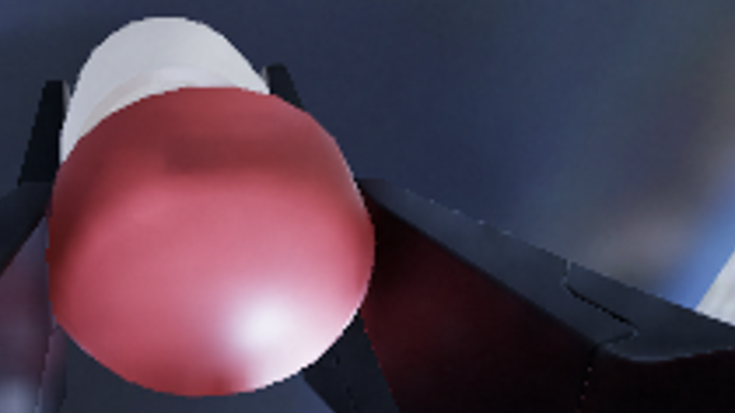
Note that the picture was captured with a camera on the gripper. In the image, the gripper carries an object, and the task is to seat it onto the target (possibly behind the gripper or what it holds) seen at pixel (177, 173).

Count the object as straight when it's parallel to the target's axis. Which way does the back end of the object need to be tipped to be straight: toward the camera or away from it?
The back end needs to be tipped toward the camera.
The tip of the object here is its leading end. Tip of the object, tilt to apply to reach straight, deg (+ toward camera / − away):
-22°
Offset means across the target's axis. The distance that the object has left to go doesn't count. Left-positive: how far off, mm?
-2 mm
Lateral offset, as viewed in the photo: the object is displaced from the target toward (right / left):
Right
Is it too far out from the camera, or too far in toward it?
Too far out from the camera, 2 mm.
